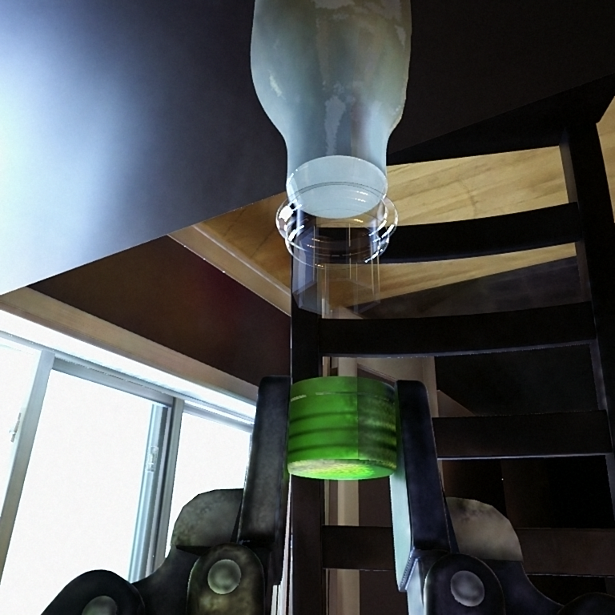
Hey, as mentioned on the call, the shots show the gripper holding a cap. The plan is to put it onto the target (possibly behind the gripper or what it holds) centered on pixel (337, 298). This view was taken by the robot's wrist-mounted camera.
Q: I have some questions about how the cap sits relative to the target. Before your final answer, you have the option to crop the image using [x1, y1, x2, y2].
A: [210, 260, 490, 540]
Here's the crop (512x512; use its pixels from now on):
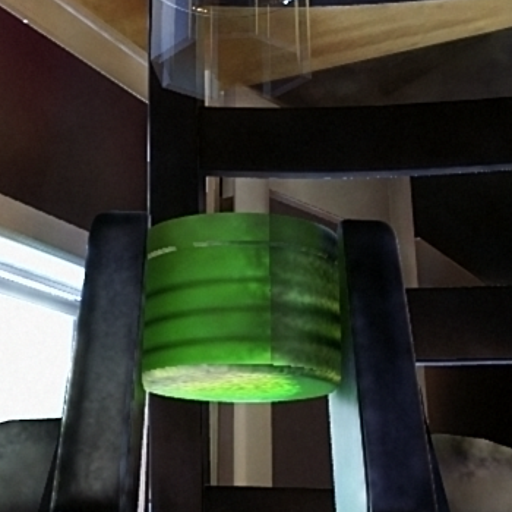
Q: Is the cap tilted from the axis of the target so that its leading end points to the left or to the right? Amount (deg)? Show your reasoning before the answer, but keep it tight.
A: Leading end at x=238, y=243
10 mm back along its center line: x=238, y=323
If it were straight, that would be at x=238, y=323
The difference has a component of 0.1 px to the right
At about 8.2 px/mm, that's 0.1 / 8.2 = 0.0 mm
Its rear end leans asin(0.0 / 10) = 0° that way
Answer: 0 degrees
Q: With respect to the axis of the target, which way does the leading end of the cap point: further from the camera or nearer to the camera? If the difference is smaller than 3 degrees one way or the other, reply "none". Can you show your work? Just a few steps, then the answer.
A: Leading end at x=238, y=243
10 mm back along its center line: x=238, y=323
If it were straight, that would be at x=238, y=323
The difference has a component of 0.2 px nearer to the camera
At about 1.64 px/mm, that's 0.2 / 1.64 = 0.1 mm
Its rear end leans asin(0.1 / 10) = 1° that way, so its leading end points further from the camera
Answer: none
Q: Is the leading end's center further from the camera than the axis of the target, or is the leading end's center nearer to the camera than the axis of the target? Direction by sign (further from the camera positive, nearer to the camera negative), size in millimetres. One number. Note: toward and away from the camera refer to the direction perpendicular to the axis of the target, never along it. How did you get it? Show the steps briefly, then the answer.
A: Leading end at x=238, y=243, target at x=232, y=69
Gap along the axis ≈ 19.0 mm
Pushed straight on, it lands at x=237, y=105
Its miss has a component of 36.2 px further from the camera
Scale that way ≈ 3.24 px/mm
Offset = 36.2 / 3.24 = 11.2 mm
Answer: 11.2
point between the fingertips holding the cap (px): x=240, y=260
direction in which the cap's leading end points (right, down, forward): [0.02, -0.90, 0.43]
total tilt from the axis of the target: 1 degree
